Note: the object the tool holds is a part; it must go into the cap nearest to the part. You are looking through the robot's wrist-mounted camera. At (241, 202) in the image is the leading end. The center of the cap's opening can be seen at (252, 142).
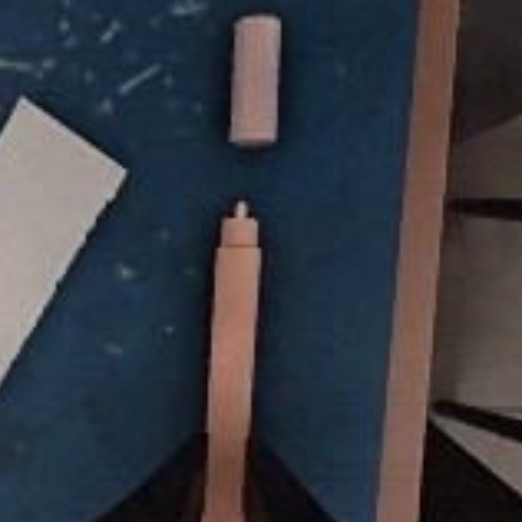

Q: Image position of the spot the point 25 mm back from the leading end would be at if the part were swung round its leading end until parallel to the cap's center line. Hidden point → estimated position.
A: (237, 298)
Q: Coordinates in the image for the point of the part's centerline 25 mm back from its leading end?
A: (235, 298)
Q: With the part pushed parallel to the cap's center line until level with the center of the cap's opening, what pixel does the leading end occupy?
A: (243, 143)
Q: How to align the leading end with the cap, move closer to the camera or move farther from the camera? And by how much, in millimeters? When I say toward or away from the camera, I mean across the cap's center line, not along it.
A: Hard to tell from this view: probably between 17 mm closer and 5 mm farther. A closer look or another angle would help.
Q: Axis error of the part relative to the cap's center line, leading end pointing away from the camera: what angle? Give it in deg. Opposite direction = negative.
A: 7
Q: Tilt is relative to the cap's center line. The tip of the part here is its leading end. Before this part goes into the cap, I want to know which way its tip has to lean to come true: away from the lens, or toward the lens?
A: Toward the lens
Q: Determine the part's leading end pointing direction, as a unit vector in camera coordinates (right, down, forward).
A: [0.05, -1.00, -0.04]
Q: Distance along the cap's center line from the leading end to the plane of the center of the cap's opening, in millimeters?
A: 15 mm
